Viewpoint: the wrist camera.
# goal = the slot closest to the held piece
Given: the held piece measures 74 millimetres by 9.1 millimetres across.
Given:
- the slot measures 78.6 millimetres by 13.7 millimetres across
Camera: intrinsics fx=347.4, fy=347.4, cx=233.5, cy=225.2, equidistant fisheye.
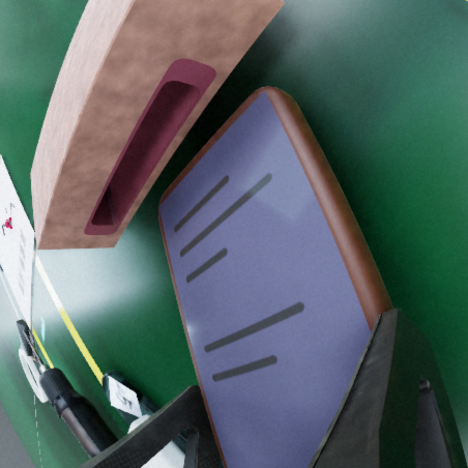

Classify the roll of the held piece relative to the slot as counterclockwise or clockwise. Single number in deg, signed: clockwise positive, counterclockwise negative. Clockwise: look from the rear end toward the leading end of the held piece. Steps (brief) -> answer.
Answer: Across its leading end, its midline runs from [167, 196] to [267, 87]
Matched to the slot, that would run from [168, 197] to [265, 86]
So it's rolled about 1° clockwise
Final answer: +1
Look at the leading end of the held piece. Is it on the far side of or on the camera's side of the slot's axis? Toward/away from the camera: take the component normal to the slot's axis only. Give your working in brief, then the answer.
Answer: Leading end at [209, 148], slot at [135, 166]
Gap along the axis ≈ 6.2 mm
Pushed straight in, it lands at [204, 136]
Its miss has a component of 2.7 px towards the camera
Scale that way ≈ 1.71 px/mm
Offset = 2.7 / 1.71 = 1.6 mm
Final answer: Camera's side
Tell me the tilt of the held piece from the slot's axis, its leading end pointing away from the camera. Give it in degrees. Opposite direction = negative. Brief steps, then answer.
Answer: If it were straight, the held piece would be seen about 52° from end-on
It's seen about 52° from end-on
Its rear end leans 52 - 52 = 0°
Final answer: 0
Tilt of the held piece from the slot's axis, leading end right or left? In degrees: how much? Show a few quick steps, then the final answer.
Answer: Leading end at [209, 148]
50 mm back along its center line: [251, 278]
If it were straight, that would be at [267, 271]
The difference has a component of 16.9 px left
At about 3.34 px/mm, that's 16.9 / 3.34 = 5.1 mm
Its rear end leans asin(5.1 / 50) = 6° that way, so its leading end points right
Final answer: Right, 6°
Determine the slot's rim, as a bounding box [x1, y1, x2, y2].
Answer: [89, 78, 203, 225]
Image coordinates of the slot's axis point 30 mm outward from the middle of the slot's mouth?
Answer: [156, 234]
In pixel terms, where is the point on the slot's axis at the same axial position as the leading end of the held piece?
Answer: [139, 179]
